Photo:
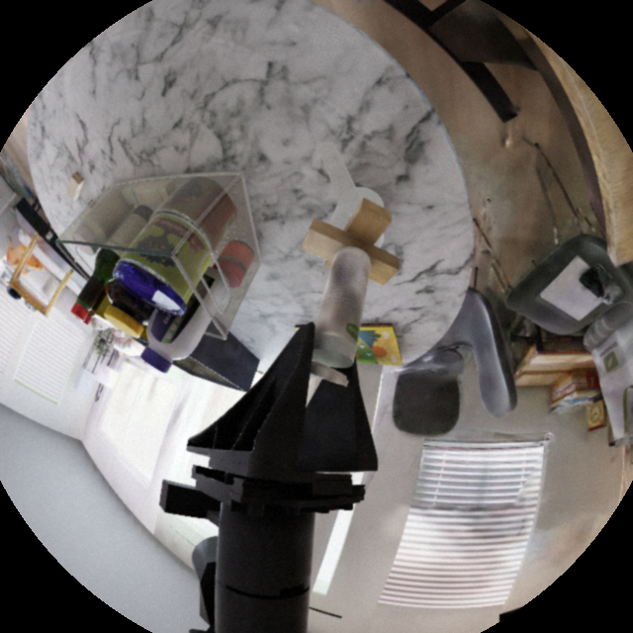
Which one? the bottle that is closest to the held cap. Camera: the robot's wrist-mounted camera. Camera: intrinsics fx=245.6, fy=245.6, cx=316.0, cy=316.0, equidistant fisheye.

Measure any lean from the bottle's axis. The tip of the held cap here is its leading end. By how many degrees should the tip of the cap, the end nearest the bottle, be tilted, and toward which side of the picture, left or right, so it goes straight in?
6° to the left

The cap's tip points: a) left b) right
b

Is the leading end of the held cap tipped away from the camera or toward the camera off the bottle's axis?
Toward

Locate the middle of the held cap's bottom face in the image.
x=322, y=366

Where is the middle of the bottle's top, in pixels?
x=329, y=359

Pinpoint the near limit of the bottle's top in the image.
x=332, y=350

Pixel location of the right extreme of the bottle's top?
x=353, y=364

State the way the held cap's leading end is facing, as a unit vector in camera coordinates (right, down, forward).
[0.35, -0.89, 0.29]

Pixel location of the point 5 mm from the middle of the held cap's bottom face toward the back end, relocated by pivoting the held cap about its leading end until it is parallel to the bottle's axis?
x=320, y=374

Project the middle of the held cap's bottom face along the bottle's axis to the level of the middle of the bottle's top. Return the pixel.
x=324, y=359
